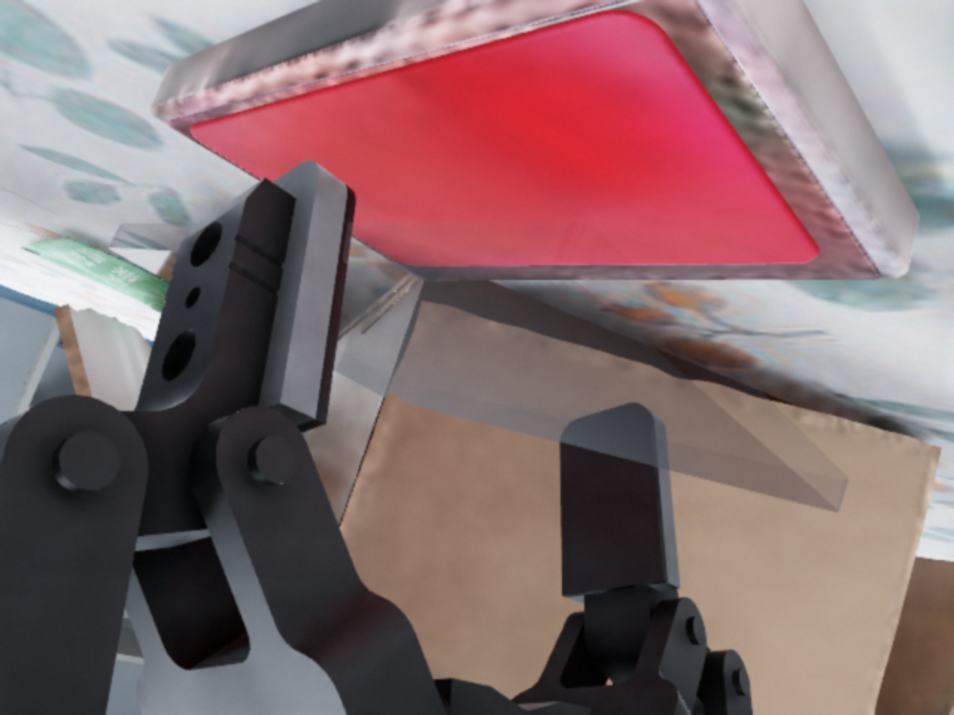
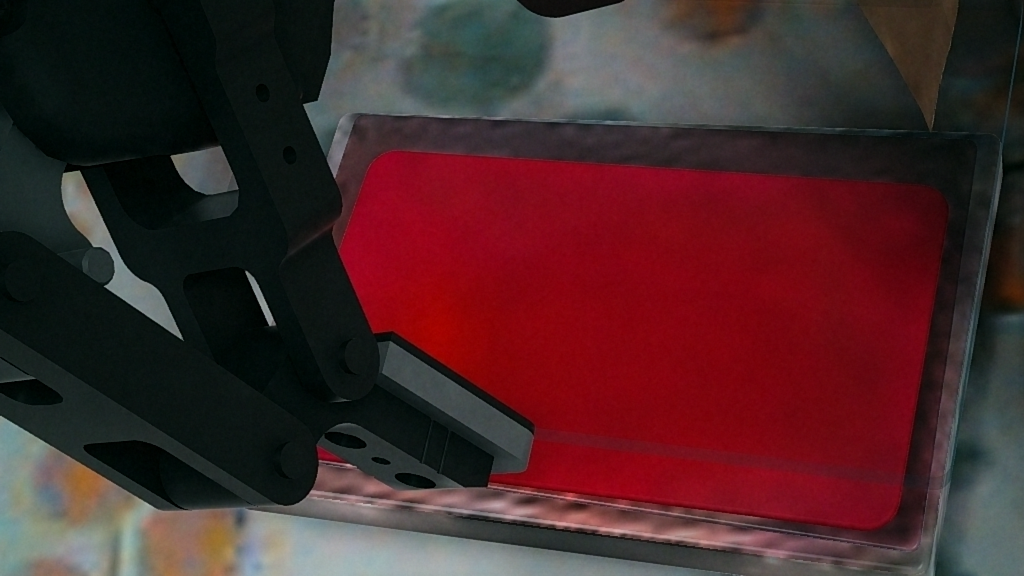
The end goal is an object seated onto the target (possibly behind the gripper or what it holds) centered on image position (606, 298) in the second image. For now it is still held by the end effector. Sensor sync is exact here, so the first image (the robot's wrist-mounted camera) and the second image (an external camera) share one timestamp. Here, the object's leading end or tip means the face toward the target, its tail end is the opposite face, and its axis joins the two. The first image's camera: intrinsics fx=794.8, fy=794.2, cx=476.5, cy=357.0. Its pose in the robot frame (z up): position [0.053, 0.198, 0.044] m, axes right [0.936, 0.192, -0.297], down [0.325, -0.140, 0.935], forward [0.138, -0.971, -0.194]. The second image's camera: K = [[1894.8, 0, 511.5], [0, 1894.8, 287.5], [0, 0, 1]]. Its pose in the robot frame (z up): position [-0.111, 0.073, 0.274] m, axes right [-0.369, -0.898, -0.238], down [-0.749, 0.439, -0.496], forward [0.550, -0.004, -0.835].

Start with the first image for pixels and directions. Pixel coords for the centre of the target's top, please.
(489, 202)

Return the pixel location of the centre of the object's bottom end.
(443, 340)

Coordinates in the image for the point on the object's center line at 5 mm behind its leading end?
(433, 364)

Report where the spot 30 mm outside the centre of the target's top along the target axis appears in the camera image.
(440, 350)

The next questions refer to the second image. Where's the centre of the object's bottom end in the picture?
(600, 204)

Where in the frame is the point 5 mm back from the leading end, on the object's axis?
(595, 189)

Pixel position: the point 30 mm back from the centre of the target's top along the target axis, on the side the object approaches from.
(570, 209)

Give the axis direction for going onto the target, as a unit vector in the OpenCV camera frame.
[0.24, 0.50, 0.84]

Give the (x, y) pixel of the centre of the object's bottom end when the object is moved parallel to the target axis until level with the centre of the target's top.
(630, 285)

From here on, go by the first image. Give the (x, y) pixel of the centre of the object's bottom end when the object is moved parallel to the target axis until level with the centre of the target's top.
(485, 211)

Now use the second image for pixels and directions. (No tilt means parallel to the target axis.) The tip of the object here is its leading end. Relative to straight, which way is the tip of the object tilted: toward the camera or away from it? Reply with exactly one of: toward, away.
away

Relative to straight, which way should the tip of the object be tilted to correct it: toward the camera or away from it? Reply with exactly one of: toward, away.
toward

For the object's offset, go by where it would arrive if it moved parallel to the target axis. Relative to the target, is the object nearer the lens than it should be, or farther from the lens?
Farther

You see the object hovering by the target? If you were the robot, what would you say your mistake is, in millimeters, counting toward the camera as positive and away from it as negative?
-0.8 mm

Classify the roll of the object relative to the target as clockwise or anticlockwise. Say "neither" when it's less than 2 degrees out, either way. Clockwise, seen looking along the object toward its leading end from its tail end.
neither

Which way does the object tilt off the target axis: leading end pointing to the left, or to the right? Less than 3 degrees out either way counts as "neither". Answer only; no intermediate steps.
neither

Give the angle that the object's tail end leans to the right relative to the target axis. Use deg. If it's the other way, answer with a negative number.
1

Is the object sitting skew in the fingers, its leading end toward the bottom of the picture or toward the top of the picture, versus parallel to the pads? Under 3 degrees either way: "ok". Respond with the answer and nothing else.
ok

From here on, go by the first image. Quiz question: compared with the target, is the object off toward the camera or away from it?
Away from it

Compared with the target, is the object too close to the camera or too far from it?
Too far
